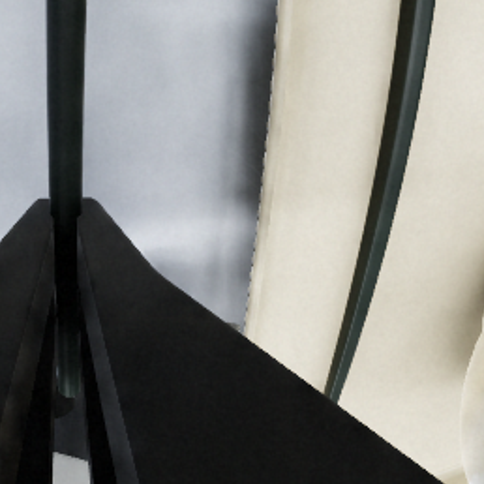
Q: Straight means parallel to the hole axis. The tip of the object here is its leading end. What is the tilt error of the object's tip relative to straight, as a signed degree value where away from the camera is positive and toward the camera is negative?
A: +2°

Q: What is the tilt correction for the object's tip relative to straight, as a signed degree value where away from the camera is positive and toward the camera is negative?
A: -2°

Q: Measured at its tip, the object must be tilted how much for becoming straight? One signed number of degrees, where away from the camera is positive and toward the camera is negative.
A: -2°

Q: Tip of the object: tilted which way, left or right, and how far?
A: 5° to the left

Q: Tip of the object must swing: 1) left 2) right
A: 2

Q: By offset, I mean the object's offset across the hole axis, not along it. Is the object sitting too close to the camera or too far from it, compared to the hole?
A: Too close

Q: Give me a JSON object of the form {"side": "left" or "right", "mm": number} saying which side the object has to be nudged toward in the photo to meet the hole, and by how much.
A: {"side": "left", "mm": 3.2}

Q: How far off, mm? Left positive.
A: -3.2 mm

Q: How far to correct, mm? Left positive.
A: 3.2 mm
